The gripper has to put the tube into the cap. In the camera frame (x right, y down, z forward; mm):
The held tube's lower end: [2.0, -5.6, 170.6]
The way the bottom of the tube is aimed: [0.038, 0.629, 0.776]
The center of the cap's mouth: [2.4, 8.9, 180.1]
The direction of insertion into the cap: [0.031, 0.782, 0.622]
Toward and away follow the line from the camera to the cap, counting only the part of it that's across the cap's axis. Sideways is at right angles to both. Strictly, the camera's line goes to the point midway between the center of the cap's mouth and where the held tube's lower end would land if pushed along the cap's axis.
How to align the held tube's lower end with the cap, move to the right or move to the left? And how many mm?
Left, 0.2 mm

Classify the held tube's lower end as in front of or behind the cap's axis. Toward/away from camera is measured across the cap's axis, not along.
Behind

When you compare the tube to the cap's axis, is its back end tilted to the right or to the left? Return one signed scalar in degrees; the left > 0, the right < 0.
1

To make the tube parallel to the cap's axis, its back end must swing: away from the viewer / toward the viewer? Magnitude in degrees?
Away, 12 degrees
